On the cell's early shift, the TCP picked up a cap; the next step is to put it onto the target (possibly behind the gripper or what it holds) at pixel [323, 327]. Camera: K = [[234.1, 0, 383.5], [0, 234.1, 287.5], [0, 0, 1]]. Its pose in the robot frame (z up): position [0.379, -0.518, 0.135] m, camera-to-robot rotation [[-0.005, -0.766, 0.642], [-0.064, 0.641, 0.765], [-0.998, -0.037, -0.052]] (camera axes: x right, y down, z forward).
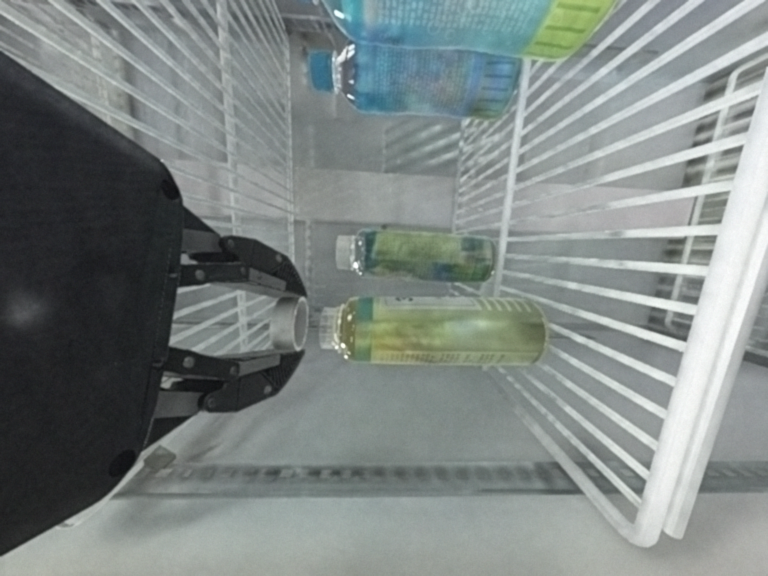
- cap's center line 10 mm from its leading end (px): [287, 323]
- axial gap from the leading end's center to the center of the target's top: 1.27 cm
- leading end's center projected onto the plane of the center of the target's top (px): [318, 323]
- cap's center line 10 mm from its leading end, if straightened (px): [287, 323]
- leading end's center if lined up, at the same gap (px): [308, 326]
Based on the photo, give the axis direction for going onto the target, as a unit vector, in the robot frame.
[0.00, 0.00, -1.00]
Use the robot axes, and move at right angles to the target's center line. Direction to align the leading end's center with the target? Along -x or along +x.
+x
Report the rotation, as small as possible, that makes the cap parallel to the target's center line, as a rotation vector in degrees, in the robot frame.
[-1, 1, 0]
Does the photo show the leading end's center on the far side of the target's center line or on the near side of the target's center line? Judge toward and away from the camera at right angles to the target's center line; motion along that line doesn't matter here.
near side
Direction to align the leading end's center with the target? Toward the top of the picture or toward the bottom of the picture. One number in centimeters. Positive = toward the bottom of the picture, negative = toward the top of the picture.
+0.26
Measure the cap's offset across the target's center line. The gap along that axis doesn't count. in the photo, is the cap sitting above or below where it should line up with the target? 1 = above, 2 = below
1
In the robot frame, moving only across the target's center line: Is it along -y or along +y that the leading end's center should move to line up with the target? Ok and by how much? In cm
+y, 1.89 cm
